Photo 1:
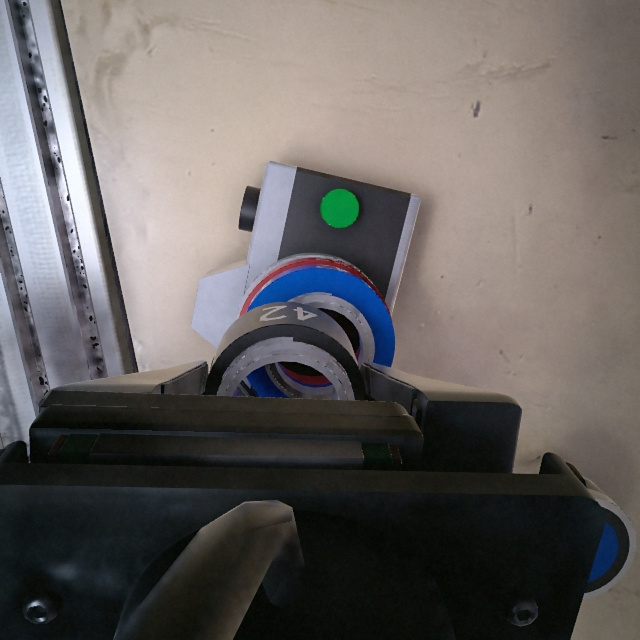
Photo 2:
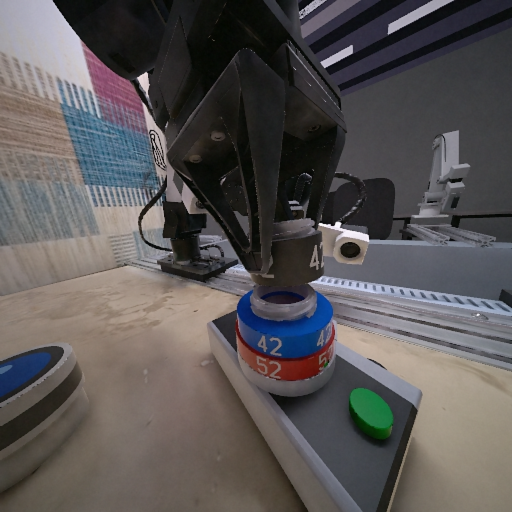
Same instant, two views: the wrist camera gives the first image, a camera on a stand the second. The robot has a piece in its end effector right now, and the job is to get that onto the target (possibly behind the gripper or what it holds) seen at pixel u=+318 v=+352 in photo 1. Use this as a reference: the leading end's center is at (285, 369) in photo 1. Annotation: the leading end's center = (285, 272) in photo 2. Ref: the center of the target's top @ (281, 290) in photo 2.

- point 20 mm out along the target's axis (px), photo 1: (321, 368)
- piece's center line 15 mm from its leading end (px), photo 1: (285, 386)
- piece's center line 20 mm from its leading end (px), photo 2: (282, 244)
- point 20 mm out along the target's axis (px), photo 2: (280, 260)
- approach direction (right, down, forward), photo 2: [0.07, 0.97, 0.25]
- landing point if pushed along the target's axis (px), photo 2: (286, 282)
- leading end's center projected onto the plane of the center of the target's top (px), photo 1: (285, 363)
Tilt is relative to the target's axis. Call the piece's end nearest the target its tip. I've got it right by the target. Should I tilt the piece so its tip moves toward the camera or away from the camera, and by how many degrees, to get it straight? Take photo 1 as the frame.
Tip away from the camera, 5°
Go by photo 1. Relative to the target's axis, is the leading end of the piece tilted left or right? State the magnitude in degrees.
0 deg
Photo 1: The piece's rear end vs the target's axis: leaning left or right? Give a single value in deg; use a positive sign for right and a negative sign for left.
0
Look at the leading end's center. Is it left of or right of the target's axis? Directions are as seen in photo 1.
left
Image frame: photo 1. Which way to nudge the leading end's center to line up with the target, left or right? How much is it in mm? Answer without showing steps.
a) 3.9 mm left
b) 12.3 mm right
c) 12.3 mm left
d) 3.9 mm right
b
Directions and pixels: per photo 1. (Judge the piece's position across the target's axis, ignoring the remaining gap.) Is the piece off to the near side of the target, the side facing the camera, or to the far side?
far
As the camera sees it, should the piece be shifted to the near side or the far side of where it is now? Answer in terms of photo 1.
the near side
